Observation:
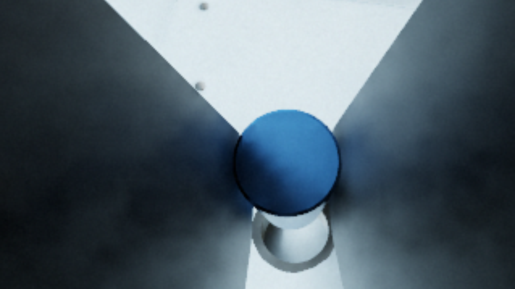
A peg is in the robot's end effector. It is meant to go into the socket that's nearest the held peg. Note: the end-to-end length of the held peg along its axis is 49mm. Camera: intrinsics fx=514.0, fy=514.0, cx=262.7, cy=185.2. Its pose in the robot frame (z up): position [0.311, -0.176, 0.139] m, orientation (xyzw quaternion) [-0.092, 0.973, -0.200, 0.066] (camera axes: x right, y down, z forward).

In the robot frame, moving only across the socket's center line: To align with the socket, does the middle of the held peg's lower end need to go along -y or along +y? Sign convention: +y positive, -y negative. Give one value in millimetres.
+4.4
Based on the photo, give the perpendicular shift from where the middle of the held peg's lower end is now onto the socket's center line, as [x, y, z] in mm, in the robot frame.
[-1.2, 4.4, 0.0]
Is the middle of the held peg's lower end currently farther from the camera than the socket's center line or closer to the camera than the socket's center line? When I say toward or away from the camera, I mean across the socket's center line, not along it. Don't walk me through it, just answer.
farther
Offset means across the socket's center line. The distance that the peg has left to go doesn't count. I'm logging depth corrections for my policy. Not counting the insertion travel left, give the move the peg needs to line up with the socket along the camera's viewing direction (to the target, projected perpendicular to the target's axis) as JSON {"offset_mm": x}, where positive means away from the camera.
{"offset_mm": -4.6}
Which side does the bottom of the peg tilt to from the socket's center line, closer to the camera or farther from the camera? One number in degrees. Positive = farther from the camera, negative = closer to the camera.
+17
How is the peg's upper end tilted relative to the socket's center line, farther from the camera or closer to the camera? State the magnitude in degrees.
17° closer
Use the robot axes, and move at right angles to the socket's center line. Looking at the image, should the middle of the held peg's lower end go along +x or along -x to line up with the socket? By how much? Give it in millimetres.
1.2 mm -x
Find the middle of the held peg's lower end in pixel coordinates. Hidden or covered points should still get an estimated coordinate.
[291, 196]
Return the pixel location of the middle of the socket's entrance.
[294, 229]
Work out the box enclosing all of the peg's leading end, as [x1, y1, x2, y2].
[258, 164, 324, 229]
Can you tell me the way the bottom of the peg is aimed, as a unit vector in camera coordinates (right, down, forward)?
[0.07, 0.12, 0.99]
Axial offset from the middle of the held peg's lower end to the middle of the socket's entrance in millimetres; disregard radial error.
10.9 mm
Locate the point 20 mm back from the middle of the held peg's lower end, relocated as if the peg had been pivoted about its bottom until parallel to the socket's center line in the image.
[287, 158]
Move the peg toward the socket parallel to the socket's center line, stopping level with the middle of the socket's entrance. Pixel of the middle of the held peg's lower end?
[293, 212]
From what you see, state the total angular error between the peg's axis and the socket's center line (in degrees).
17
